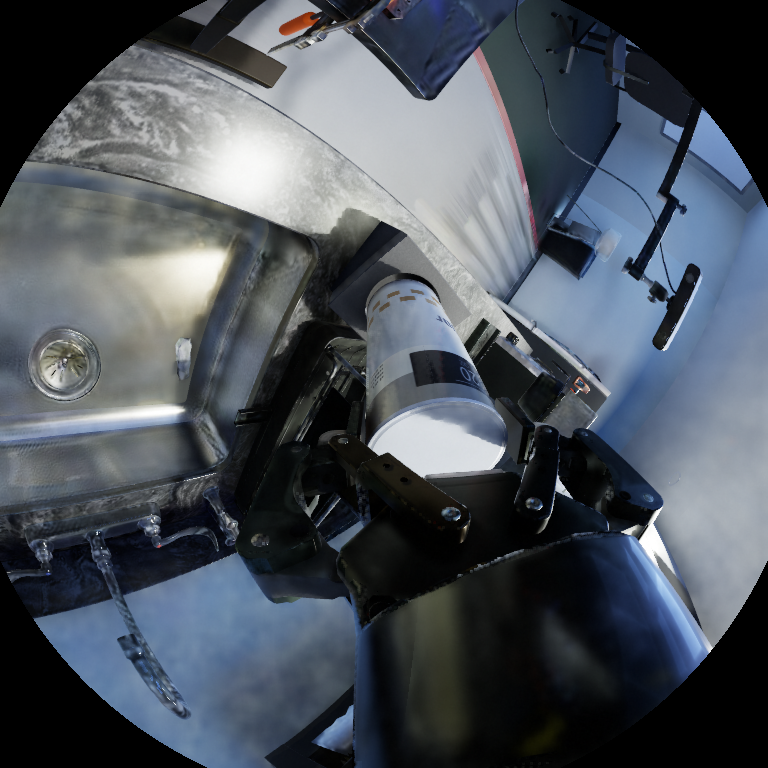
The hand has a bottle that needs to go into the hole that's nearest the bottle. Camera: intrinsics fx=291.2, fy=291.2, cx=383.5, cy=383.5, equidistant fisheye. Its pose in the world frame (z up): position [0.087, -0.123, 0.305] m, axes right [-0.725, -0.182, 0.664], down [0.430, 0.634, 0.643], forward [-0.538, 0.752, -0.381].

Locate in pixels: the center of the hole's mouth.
(403, 310)
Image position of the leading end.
(404, 314)
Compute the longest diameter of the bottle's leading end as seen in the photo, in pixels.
74 px
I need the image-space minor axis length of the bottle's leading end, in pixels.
67 px
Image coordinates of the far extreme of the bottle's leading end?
(414, 344)
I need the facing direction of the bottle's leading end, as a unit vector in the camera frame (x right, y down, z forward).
[-0.04, -0.60, 0.80]
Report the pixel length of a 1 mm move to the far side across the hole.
0.9
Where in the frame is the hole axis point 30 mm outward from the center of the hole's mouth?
(407, 320)
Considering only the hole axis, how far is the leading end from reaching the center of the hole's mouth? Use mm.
Unclear from this far: about 0 to 20 mm. A closer look would help.
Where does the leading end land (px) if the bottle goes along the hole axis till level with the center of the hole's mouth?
(402, 309)
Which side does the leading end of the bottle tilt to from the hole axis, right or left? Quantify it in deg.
right, 2°
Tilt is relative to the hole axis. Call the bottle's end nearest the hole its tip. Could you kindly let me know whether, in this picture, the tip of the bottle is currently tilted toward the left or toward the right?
The tip is tilted toward the right.
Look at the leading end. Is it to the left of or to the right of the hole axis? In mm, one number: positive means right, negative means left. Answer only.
-1.2
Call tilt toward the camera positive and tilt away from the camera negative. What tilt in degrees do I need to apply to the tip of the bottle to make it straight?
-3°
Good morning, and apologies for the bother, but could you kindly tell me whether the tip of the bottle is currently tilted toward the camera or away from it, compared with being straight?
Toward
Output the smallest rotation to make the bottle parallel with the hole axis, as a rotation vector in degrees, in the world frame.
[2, 0, -2]
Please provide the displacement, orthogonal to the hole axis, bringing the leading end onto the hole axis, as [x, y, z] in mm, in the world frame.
[-1.0, -0.1, 0.9]
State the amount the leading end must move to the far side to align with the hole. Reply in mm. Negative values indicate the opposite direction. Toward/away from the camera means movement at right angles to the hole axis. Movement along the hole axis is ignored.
0.5
